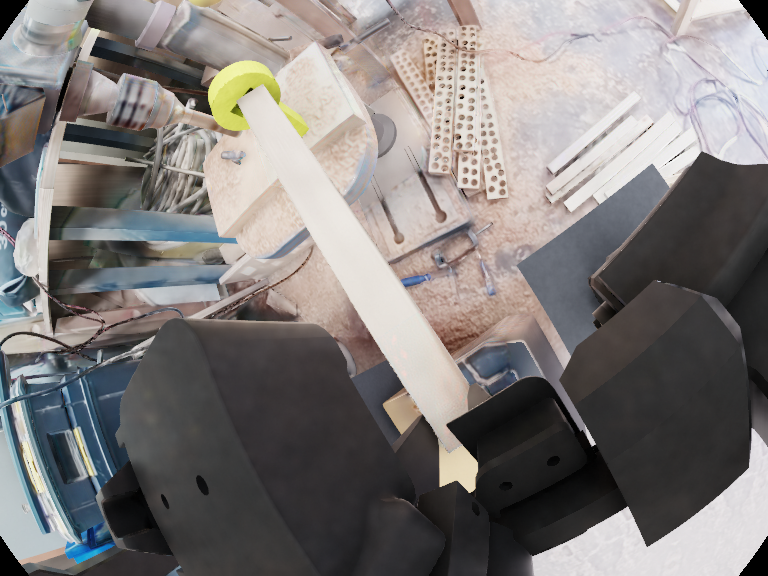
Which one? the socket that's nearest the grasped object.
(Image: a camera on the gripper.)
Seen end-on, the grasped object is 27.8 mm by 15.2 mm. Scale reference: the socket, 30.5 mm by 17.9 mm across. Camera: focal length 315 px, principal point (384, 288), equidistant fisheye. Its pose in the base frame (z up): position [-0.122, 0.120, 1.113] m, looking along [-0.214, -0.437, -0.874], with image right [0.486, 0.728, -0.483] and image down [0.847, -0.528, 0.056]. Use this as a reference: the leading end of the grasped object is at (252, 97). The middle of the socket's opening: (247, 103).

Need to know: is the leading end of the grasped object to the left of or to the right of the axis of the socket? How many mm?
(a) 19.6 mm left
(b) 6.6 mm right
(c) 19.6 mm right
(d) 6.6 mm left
b
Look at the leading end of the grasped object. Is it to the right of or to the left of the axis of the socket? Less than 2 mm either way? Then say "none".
right
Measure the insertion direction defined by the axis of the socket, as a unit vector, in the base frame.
[-1.00, 0.00, 0.00]
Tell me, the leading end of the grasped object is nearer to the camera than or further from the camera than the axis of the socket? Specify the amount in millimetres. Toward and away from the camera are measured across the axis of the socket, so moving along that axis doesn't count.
6.2 mm nearer
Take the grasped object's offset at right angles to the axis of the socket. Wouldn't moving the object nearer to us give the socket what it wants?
No
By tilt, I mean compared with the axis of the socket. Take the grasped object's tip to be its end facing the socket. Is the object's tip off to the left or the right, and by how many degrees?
The left, 3.0°
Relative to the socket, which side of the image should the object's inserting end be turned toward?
Right
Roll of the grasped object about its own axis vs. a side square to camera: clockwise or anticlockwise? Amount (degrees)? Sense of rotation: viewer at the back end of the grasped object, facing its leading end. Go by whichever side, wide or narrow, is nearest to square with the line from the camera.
0.2° anticlockwise
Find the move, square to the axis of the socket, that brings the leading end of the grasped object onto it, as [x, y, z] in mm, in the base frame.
[0.0, -8.9, -1.6]
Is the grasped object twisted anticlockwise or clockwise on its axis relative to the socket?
clockwise
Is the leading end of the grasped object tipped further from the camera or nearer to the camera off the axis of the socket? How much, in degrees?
3.3° further
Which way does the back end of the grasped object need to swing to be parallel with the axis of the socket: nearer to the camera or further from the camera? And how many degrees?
3.3° further
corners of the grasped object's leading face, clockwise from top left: (235, 100), (262, 83), (269, 95), (243, 111)
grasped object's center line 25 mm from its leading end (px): (260, 110)
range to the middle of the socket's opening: 31.4 cm
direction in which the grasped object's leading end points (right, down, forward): [-0.53, -0.81, 0.26]
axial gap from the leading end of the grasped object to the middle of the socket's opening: 4.7 mm
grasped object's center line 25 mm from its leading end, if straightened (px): (259, 112)
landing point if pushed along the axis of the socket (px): (251, 95)
